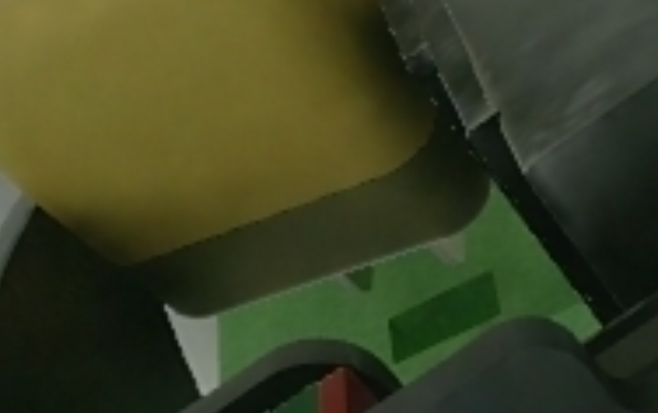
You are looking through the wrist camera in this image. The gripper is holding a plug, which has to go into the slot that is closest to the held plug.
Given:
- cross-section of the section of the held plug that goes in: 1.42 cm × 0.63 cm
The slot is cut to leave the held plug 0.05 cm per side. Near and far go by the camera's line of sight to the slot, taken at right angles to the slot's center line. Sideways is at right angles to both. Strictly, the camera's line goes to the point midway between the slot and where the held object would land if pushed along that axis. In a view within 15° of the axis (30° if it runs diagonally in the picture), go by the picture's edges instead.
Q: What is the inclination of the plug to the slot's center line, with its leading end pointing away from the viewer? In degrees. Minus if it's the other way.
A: 1

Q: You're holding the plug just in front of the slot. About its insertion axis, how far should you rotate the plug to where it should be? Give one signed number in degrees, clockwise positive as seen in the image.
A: -10°

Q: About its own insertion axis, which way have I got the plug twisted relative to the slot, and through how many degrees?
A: Clockwise, through 10 degrees.

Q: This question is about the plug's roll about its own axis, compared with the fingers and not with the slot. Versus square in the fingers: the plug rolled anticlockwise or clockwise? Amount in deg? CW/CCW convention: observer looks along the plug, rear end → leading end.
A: 21° clockwise

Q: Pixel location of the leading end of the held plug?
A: (413, 266)

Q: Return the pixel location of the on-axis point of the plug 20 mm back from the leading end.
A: (319, 172)

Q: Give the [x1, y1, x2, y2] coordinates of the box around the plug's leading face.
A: [362, 231, 466, 301]

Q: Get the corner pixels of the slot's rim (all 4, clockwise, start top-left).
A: (387, 319), (492, 268), (501, 314), (393, 365)

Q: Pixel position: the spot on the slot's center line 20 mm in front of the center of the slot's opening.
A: (352, 228)

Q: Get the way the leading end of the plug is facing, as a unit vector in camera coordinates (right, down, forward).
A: [0.49, 0.53, 0.69]

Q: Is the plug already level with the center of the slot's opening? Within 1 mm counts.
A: no

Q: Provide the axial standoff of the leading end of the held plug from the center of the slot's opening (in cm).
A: 0.9

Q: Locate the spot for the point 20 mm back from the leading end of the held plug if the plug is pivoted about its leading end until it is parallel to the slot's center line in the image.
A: (318, 171)

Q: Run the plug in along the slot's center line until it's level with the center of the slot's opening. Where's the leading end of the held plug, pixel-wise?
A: (451, 303)
